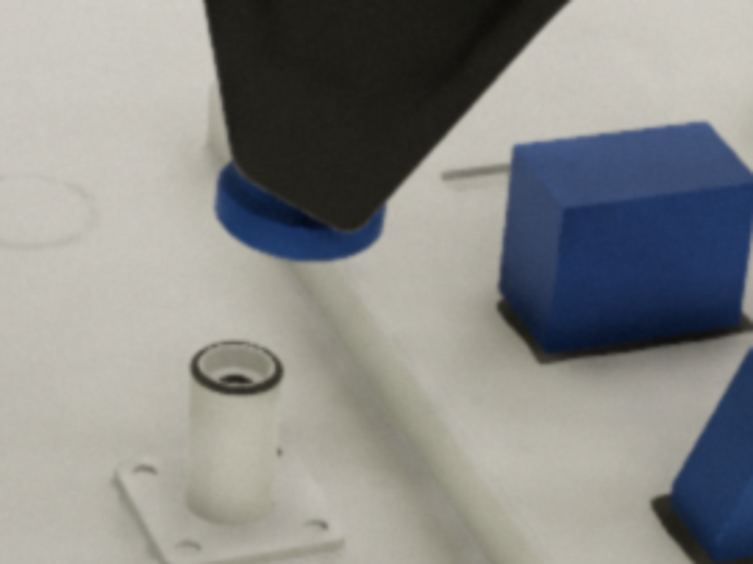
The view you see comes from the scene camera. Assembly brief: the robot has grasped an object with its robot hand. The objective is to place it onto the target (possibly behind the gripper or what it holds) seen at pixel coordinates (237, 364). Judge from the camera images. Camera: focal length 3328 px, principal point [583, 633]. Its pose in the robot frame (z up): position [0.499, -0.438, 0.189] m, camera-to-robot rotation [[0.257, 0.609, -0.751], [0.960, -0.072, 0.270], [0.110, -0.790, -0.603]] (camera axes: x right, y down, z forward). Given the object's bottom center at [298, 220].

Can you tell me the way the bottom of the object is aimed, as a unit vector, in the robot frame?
[0.01, -0.05, -1.00]
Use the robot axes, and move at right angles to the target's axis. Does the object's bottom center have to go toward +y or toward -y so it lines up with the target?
-y
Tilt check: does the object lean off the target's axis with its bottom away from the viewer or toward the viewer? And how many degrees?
Toward, 1 degree
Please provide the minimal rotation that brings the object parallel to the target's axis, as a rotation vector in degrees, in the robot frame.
[3, 1, 0]
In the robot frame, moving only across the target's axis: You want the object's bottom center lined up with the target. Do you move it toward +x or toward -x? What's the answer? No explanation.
-x
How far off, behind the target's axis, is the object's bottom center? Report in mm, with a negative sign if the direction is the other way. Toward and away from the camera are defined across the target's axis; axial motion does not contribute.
-5.3
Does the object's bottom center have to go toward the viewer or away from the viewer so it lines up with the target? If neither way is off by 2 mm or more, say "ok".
Away
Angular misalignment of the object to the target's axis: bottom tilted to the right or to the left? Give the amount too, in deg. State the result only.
Left, 3 degrees
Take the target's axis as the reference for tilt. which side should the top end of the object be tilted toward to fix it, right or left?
left
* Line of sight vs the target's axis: 57 degrees
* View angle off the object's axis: 61 degrees
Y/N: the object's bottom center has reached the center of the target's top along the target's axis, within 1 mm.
No
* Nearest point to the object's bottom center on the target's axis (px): [247, 185]
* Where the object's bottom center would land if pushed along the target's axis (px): [286, 400]
